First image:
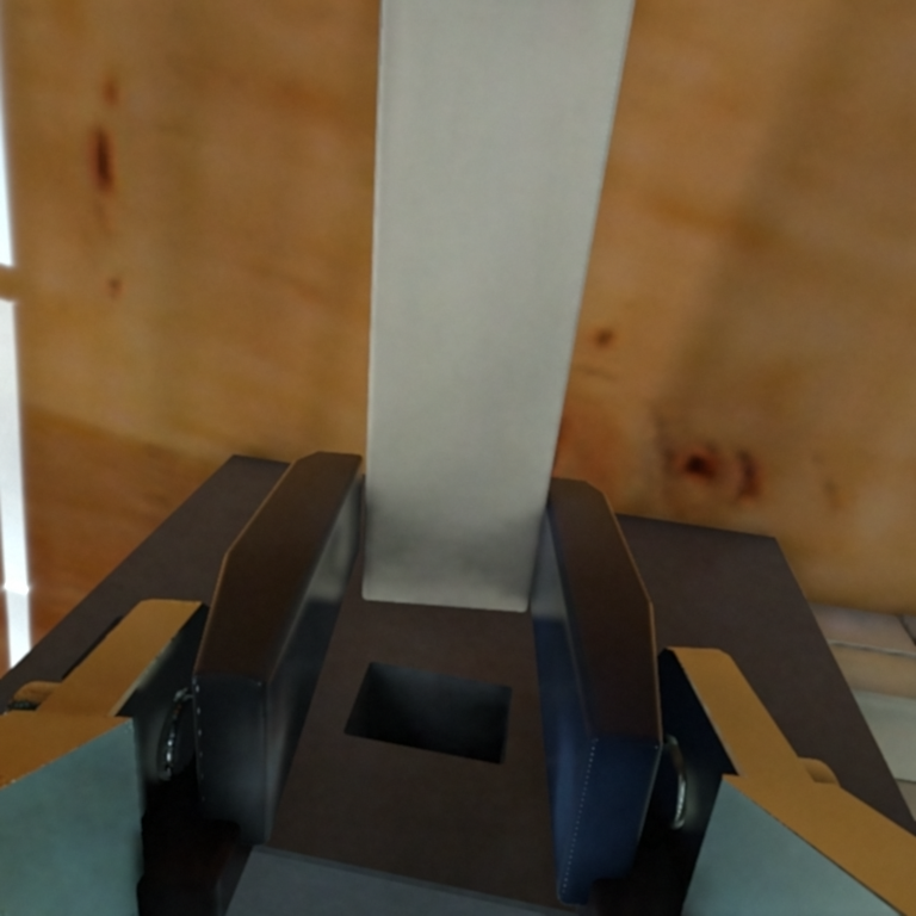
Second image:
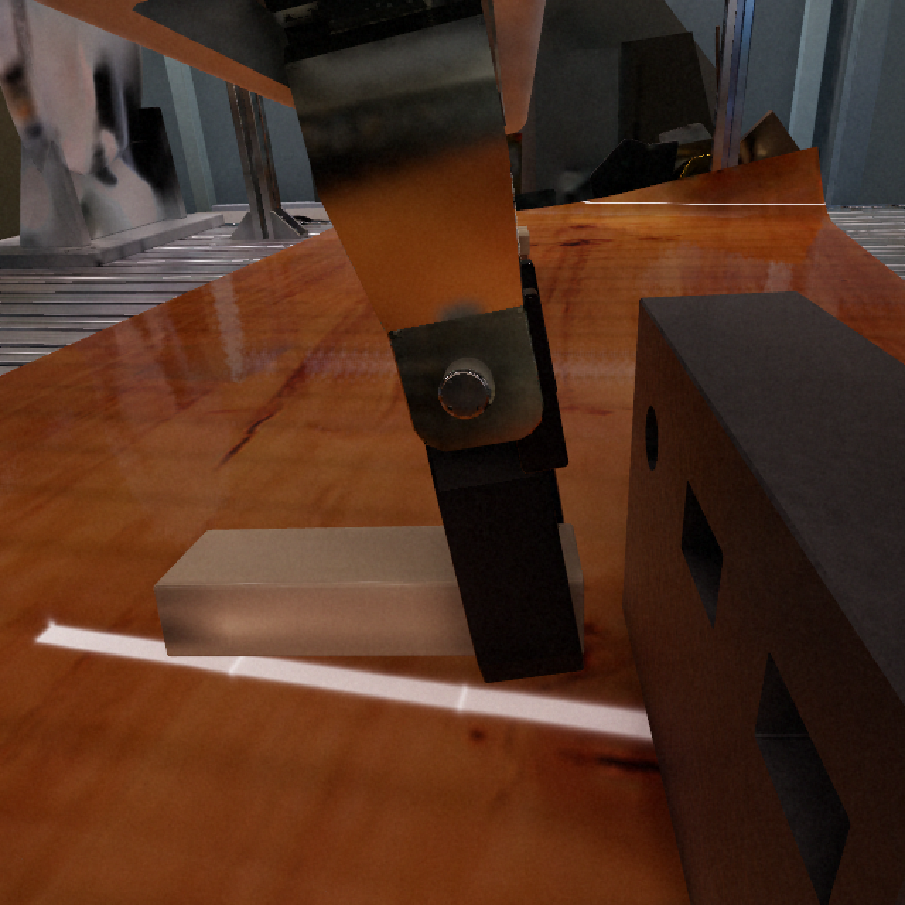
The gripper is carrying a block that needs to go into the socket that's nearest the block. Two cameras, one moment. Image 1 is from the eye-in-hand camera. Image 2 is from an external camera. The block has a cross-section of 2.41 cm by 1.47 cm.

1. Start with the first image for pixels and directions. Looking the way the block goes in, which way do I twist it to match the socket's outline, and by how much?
Clockwise, 8.4°
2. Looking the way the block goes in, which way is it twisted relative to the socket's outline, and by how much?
Counterclockwise, 8.4°
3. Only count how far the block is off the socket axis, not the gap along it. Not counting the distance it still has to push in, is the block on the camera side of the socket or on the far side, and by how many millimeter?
On the far side, 6.9 mm.
